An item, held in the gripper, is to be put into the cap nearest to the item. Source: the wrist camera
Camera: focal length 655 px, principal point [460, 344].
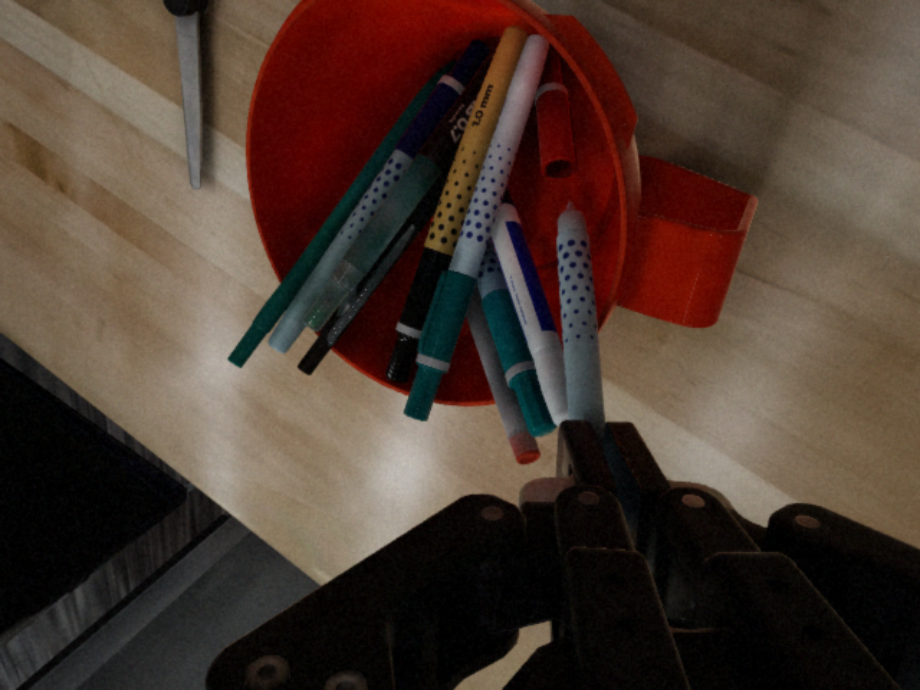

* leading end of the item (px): [570, 201]
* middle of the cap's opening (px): [559, 169]
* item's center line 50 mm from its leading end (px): [580, 337]
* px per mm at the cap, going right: 3.0
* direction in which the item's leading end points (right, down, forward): [0.02, -0.88, 0.48]
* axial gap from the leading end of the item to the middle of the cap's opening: 15 mm
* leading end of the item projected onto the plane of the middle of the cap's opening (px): [566, 163]
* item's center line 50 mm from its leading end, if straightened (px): [584, 342]
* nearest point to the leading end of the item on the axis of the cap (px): [563, 207]

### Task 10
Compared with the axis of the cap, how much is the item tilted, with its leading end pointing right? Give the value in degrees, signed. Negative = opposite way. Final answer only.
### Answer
1

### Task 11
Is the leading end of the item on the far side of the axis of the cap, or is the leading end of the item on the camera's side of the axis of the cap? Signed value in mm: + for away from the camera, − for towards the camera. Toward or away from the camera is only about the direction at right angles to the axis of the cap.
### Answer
-3

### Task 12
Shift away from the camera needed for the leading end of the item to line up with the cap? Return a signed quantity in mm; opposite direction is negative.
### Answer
3

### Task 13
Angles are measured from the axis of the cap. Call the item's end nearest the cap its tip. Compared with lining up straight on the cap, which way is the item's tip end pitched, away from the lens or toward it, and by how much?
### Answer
Away from the lens, 4°

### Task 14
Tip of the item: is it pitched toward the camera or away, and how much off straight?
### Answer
Away, 4°
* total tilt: 4°
